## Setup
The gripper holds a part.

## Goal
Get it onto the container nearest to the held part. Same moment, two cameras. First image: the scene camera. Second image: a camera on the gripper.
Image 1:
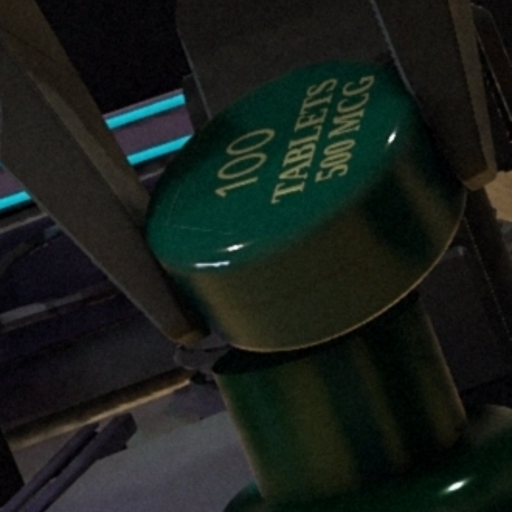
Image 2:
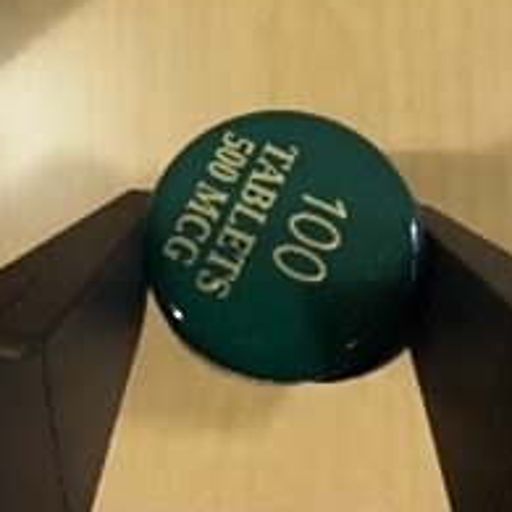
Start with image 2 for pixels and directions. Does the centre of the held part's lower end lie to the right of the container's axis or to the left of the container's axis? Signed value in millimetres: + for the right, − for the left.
-7.1
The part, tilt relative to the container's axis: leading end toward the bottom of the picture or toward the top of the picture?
down
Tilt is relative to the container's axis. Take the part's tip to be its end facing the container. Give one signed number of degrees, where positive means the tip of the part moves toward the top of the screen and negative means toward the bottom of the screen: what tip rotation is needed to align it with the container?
24
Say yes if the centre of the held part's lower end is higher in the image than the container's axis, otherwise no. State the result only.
yes
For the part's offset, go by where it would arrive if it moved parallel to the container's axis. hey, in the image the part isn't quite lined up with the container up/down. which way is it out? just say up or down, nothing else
up
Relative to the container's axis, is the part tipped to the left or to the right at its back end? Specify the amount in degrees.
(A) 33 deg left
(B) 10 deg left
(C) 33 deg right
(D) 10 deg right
D
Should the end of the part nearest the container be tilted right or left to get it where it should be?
right
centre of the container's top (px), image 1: (314, 331)
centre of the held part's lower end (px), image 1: (332, 248)
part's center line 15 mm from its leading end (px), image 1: (279, 168)
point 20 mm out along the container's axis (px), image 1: (263, 201)
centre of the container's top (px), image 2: (321, 302)
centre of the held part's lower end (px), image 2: (275, 264)
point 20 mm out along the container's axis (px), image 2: (317, 335)
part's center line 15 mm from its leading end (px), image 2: (284, 240)
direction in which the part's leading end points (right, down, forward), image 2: [-0.02, 0.41, 0.91]
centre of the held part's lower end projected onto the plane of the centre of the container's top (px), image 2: (282, 252)
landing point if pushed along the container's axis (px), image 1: (363, 327)
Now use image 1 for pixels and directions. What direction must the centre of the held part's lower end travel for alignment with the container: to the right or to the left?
left
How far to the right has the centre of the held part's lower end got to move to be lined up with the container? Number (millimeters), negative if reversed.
-6.5
